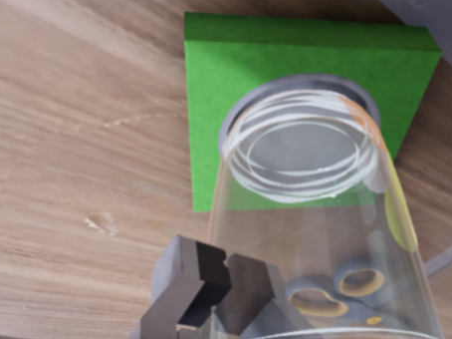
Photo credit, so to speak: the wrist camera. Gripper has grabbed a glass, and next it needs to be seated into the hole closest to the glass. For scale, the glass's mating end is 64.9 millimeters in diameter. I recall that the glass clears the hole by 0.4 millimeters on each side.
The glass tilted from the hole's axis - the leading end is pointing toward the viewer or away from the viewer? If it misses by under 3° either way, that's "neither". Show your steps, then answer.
Leading end at (302, 134)
50 mm back along its center line: (310, 245)
If it were straight, that would be at (327, 233)
The difference has a component of 9.9 px away from the viewer
At about 1.52 px/mm, that's 9.9 / 1.52 = 6.5 mm
Its back end leans asin(6.5 / 50) = 7° that way, so its leading end points toward the viewer
So: Toward

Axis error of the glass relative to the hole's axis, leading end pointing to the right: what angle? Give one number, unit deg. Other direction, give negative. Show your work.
Leading end at (302, 134)
50 mm back along its center line: (310, 245)
If it were straight, that would be at (327, 233)
The difference has a component of 18.8 px to the left
At about 2.84 px/mm, that's 18.8 / 2.84 = 6.6 mm
Its back end leans asin(6.6 / 50) = 8° that way, so its leading end points to the right
So: 8

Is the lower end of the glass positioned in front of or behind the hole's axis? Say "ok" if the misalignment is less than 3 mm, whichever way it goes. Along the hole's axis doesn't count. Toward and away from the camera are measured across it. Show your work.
Leading end at (302, 134), hole at (301, 141)
Gap along the axis ≈ 6.3 mm
Pushed straight in, it lands at (299, 124)
Its miss has a component of 17.0 px toward the viewer
Scale that way ≈ 1.68 px/mm
Offset = 17.0 / 1.68 = 10.1 mm
So: In front
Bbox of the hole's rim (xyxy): [225, 79, 373, 189]
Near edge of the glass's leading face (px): (289, 87)
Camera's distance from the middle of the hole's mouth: 19.4 cm
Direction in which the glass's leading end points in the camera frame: [-0.06, -0.86, 0.50]
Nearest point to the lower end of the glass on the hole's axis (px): (303, 151)
